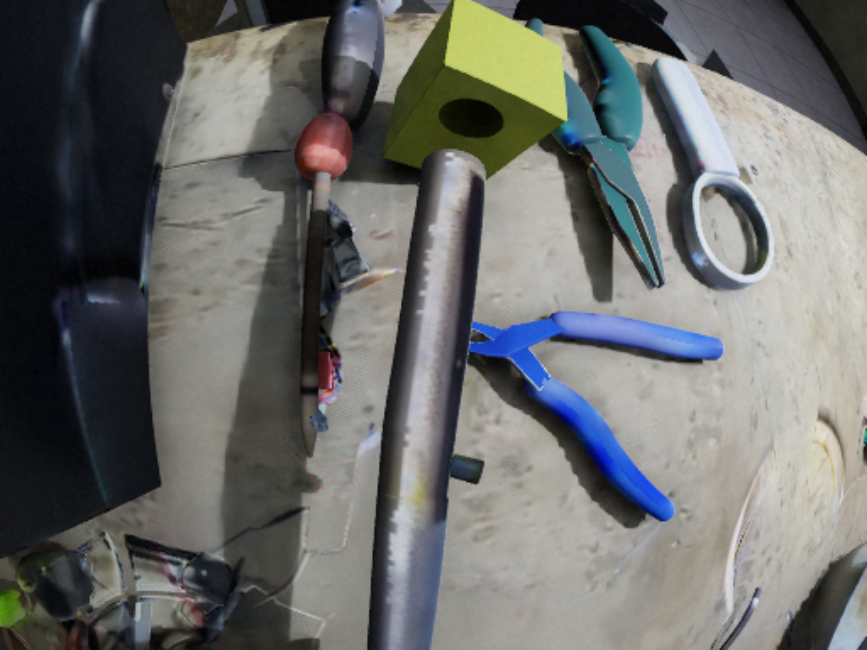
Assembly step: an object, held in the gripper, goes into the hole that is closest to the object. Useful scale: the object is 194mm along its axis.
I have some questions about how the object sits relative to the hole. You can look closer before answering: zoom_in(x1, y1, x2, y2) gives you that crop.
zoom_in(260, 40, 620, 400)
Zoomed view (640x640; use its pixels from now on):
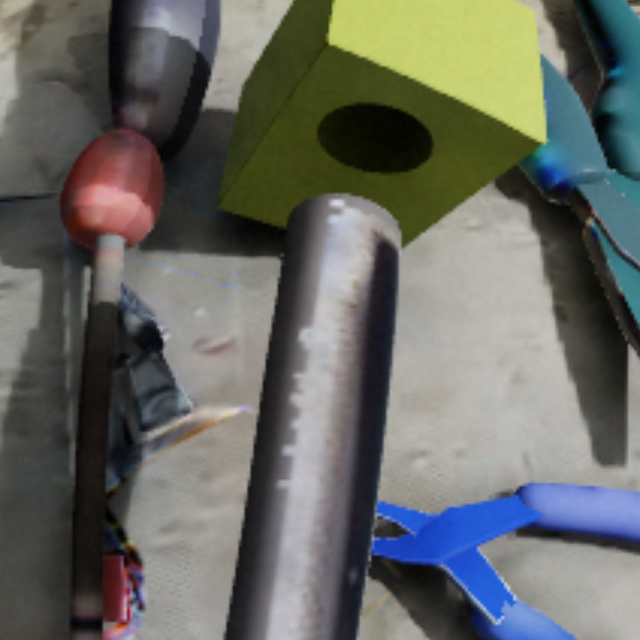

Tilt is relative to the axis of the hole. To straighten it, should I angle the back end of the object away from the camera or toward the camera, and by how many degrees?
Away from the camera, 3.0 degrees

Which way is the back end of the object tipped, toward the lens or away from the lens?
Toward the lens
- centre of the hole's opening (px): (375, 140)
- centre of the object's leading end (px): (344, 226)
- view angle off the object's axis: 54.8 deg
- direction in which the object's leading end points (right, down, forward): [0.11, -0.97, 0.21]
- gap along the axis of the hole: 18.9 mm
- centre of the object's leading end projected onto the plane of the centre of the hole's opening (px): (354, 138)
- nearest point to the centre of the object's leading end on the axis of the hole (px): (366, 229)
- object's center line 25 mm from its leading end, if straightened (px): (328, 368)
